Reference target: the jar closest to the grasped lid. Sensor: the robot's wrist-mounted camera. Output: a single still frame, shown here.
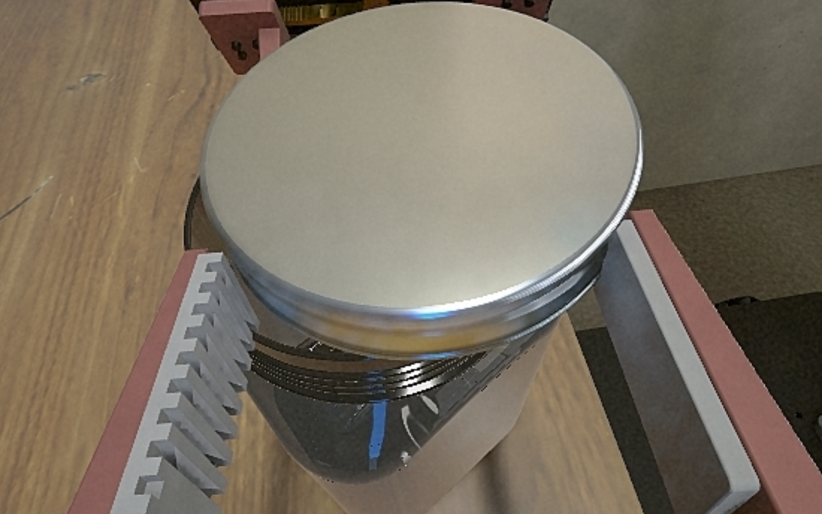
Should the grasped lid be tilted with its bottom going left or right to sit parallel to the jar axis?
left

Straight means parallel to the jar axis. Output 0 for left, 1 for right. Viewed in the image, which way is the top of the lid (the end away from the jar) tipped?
0
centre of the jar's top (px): x=360, y=193
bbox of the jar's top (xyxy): [182, 82, 538, 359]
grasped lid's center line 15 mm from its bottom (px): x=418, y=122
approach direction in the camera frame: [0.03, 0.59, 0.80]
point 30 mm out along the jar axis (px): x=340, y=80
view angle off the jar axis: 41°
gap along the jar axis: 4 mm
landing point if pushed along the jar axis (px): x=424, y=187
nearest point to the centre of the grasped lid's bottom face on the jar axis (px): x=358, y=181
